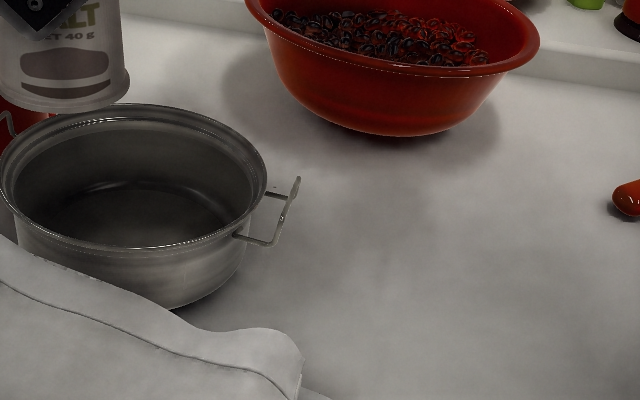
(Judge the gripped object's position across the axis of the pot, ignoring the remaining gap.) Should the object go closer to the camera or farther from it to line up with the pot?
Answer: Closer
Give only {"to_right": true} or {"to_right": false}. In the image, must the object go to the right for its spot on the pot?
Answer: {"to_right": true}
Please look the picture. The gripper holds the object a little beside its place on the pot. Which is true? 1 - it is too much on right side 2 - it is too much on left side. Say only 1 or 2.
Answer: 2
